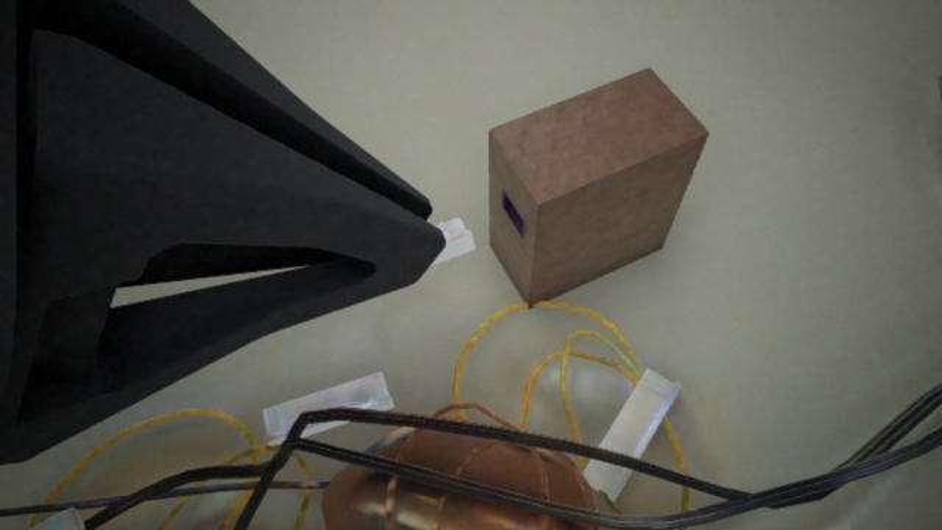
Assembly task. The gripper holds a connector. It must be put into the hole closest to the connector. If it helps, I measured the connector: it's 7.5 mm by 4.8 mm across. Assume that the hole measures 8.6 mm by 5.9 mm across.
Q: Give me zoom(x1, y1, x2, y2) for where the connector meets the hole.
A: zoom(420, 150, 570, 300)
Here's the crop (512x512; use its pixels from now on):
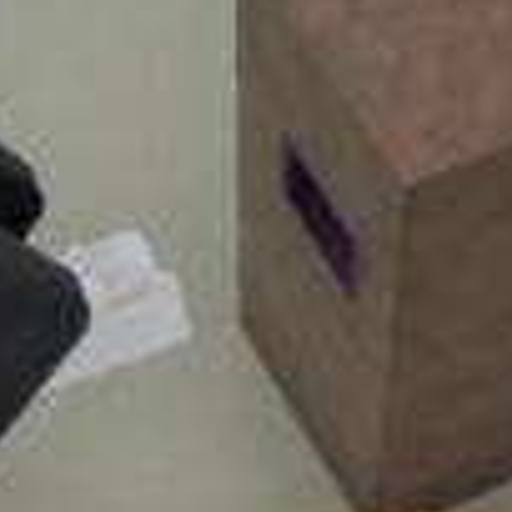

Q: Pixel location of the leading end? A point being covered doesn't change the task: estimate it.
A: [167, 276]

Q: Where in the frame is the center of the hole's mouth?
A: [319, 218]

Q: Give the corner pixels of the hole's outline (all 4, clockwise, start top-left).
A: [288, 142], [353, 241], [349, 294], [287, 197]

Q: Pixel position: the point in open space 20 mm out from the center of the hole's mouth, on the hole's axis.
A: [33, 339]

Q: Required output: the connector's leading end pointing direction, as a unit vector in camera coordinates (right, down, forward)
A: [0.93, -0.35, 0.10]

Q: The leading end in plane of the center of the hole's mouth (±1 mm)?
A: No

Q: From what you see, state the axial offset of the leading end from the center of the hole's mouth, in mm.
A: 10.5

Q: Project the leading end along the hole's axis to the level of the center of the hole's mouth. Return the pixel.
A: [316, 214]

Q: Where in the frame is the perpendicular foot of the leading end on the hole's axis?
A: [170, 281]

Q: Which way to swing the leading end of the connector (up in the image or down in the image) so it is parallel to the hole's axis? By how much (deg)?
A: 2.3 degrees up

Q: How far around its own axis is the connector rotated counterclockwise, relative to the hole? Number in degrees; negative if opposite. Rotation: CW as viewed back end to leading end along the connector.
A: 18.3

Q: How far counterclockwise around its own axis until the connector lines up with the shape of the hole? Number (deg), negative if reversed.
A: -18.3

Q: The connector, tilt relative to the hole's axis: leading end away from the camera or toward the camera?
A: Toward
